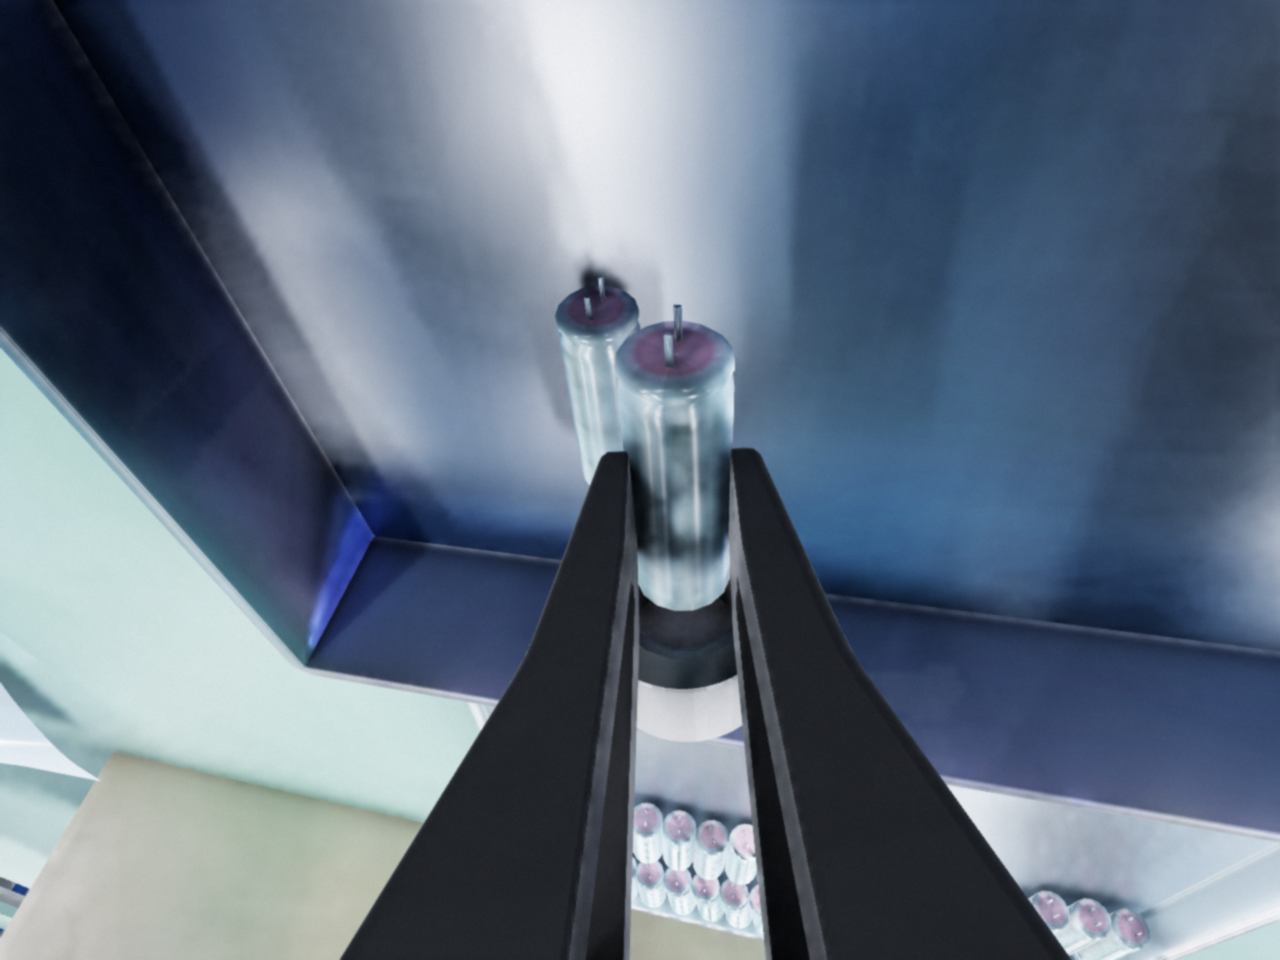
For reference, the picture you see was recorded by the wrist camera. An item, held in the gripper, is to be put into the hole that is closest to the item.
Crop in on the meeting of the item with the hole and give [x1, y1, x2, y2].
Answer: [420, 290, 940, 810]
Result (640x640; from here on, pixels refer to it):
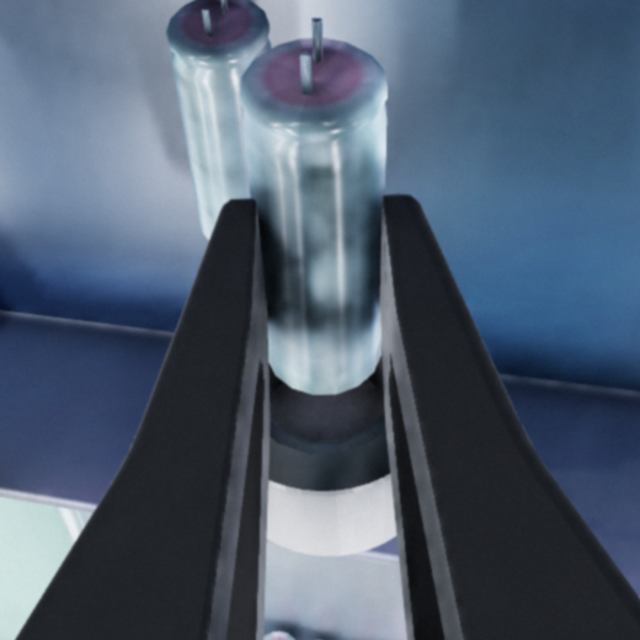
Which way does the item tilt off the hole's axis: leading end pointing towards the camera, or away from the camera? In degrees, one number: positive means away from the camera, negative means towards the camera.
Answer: -5.1
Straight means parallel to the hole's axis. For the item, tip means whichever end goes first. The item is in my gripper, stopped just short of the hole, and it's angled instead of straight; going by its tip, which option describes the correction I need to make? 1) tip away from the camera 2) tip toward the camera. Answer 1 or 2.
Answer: 1
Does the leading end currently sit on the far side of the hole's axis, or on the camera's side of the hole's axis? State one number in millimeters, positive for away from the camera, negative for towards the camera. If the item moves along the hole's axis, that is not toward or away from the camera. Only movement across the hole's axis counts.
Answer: 2.1
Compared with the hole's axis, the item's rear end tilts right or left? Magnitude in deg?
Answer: 1.2° right
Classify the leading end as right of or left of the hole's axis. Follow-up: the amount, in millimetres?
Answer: 0.3 mm right
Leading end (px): (323, 353)
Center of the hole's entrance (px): (323, 380)
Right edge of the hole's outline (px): (394, 375)
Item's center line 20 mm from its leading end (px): (318, 234)
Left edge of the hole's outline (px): (253, 384)
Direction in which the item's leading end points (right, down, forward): [0.06, 0.70, 0.71]
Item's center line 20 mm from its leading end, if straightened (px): (316, 247)
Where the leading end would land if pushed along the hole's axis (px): (324, 364)
